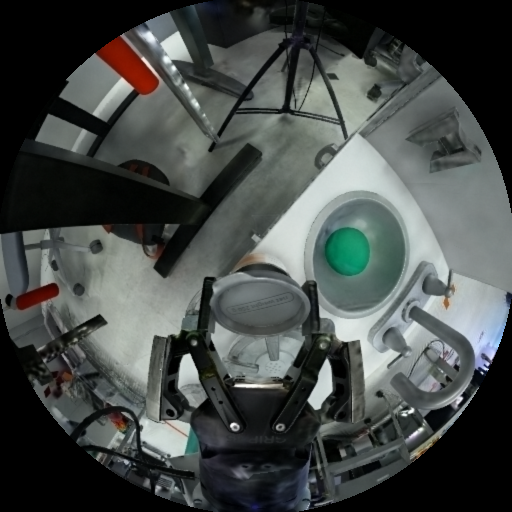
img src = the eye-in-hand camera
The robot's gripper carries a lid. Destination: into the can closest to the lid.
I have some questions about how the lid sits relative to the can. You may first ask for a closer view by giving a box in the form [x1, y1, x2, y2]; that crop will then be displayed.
[170, 220, 340, 390]
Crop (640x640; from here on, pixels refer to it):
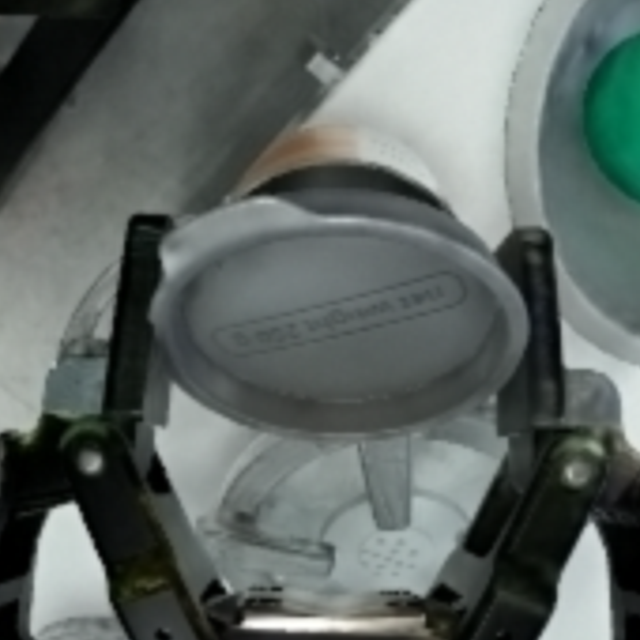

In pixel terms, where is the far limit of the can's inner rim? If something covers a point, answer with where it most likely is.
(332, 417)

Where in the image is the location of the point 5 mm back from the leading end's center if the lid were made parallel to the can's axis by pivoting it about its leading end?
(338, 324)

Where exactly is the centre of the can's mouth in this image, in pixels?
(336, 299)

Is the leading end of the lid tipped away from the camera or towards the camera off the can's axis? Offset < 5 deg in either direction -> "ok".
towards

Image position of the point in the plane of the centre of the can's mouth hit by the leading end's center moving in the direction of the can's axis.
(339, 264)

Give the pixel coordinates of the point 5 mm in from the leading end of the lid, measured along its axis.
(338, 335)

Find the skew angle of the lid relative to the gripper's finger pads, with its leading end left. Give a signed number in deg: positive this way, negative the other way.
-1

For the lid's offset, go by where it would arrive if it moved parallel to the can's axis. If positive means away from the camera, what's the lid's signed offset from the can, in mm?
-8.4 mm

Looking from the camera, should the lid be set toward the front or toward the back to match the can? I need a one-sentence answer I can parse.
It should be set toward the back.

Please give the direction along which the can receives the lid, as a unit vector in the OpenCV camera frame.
[0.03, -0.15, 0.99]

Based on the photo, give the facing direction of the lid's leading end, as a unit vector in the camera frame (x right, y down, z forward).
[0.03, -0.59, 0.80]

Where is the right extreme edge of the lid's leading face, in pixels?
(502, 313)

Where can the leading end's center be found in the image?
(338, 313)

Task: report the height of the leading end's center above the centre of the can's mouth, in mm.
26.4 mm

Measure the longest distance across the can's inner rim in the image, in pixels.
275 px

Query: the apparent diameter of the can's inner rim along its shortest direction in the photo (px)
253 px
